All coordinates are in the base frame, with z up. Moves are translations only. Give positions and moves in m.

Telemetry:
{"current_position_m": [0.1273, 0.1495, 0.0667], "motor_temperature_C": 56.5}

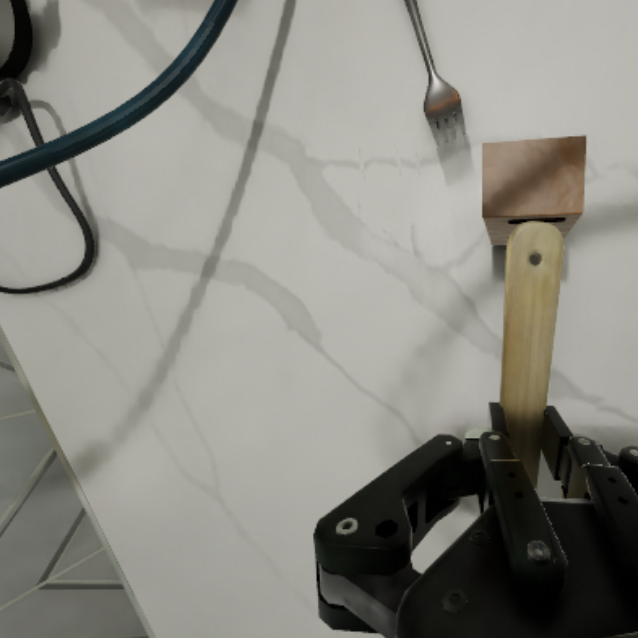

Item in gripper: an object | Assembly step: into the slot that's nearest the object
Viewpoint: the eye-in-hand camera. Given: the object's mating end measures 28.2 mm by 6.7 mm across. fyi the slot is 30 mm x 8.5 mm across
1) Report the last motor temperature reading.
56.5 C
